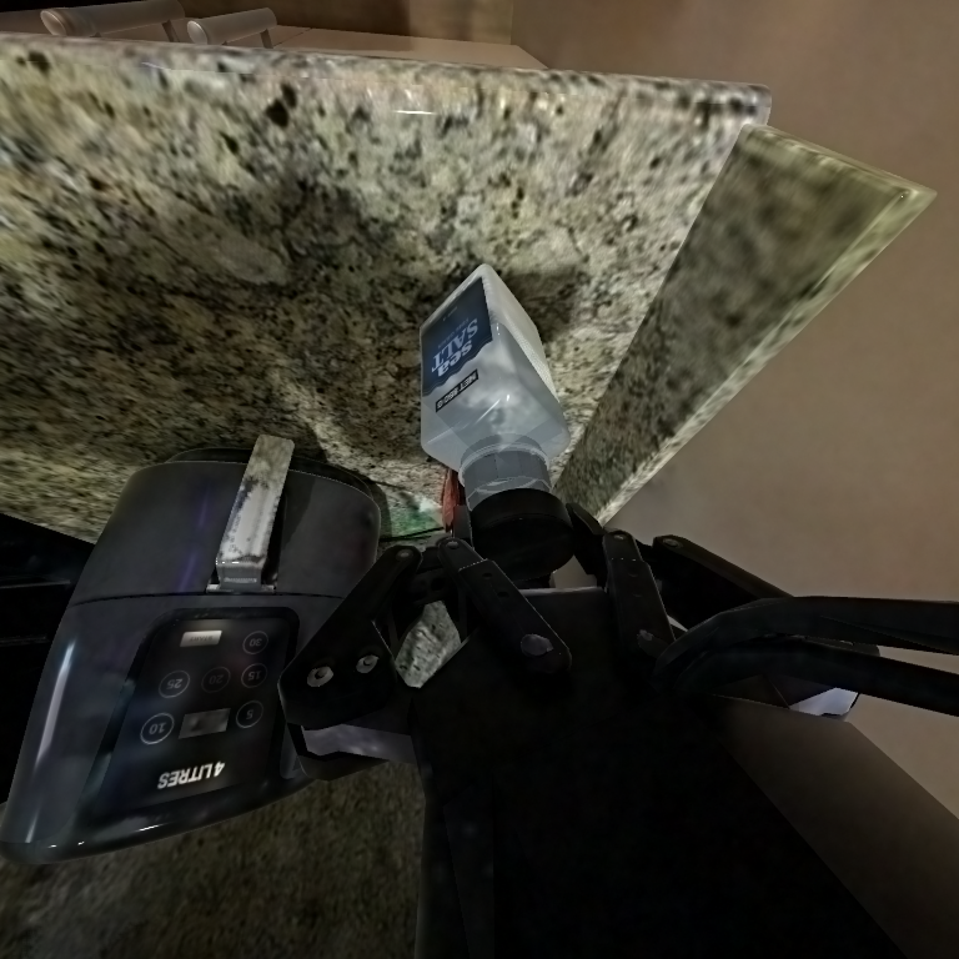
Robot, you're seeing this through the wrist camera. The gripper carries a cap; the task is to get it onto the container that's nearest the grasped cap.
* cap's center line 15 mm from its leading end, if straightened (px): (521, 550)
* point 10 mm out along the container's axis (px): (511, 515)
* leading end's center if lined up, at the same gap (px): (513, 524)
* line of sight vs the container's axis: 63 degrees
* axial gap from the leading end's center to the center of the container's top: 15.3 mm
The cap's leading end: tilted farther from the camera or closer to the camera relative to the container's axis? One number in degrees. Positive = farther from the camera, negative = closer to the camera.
16
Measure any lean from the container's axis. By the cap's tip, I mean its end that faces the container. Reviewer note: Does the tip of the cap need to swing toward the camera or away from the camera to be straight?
The tip needs to swing 16° toward the camera.
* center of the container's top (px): (508, 499)
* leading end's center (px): (517, 523)
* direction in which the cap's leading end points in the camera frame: [-0.06, -0.68, 0.73]
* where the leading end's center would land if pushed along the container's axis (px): (512, 498)
